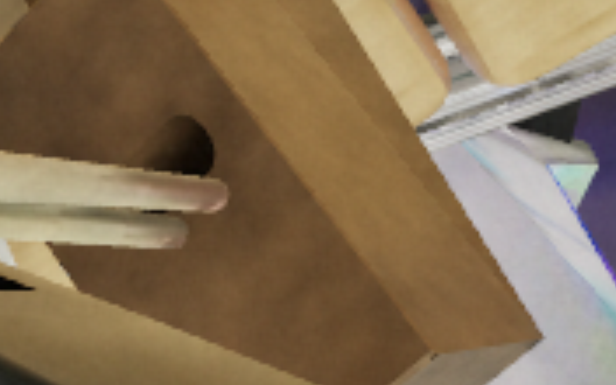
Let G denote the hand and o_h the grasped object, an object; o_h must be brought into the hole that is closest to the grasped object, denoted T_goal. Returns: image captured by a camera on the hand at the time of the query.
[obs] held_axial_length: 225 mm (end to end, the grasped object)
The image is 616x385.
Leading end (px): (197, 214)
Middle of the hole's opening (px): (162, 170)
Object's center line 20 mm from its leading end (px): (105, 206)
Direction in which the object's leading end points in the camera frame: [0.63, 0.06, 0.77]
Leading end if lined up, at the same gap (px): (134, 169)
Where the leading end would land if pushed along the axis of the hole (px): (225, 214)
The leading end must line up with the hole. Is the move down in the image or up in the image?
Up
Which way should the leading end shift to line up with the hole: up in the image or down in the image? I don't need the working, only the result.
Up
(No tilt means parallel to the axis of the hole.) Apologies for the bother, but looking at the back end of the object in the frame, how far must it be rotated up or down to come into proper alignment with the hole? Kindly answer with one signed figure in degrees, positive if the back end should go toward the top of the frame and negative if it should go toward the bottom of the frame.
-3°
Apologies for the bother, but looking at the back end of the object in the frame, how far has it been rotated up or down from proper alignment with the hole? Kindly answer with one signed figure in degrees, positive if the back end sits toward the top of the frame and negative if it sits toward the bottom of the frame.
+3°
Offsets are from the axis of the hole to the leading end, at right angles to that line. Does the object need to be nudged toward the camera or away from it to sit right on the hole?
Away from it
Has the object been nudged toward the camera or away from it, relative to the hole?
Toward it
